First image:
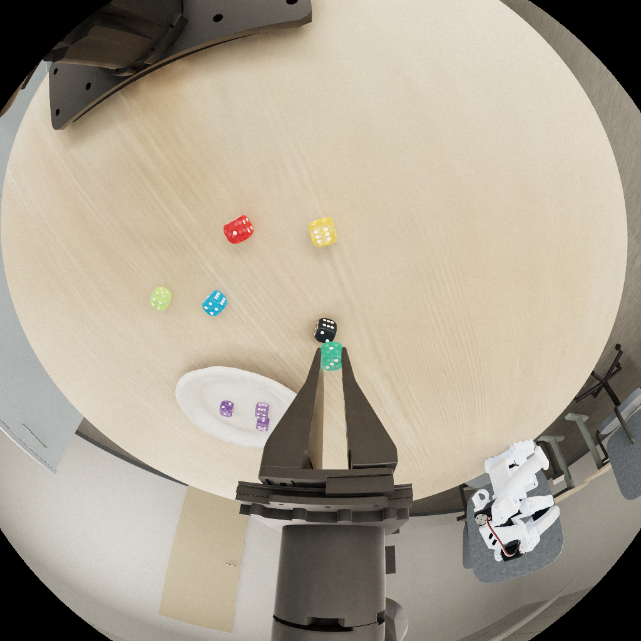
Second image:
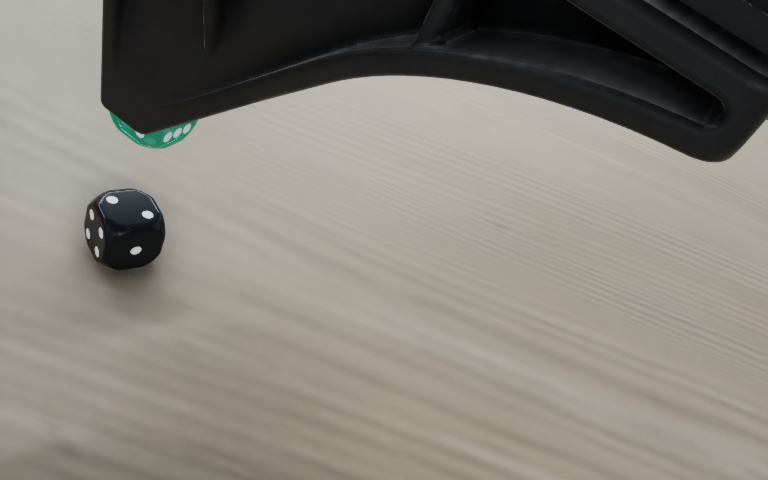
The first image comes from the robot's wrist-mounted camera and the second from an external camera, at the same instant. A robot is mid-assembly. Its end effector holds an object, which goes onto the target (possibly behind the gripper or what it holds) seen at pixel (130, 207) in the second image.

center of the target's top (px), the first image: (324, 336)
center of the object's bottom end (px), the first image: (332, 348)
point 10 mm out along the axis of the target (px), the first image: (324, 346)
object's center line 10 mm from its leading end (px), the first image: (331, 359)
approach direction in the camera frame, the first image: [0.04, -0.59, 0.80]
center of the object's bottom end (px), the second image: (149, 129)
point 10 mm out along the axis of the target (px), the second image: (137, 173)
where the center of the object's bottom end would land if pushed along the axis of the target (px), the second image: (135, 188)
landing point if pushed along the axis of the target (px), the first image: (332, 332)

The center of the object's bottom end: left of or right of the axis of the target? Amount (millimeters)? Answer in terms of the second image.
0 mm

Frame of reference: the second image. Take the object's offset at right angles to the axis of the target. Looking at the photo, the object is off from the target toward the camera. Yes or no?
No

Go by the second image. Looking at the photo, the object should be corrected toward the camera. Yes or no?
Yes

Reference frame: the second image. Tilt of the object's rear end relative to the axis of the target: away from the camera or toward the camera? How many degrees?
toward, 1°

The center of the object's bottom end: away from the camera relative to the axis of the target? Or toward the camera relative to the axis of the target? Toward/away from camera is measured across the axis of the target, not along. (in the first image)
toward

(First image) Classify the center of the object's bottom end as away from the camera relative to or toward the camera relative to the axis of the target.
toward
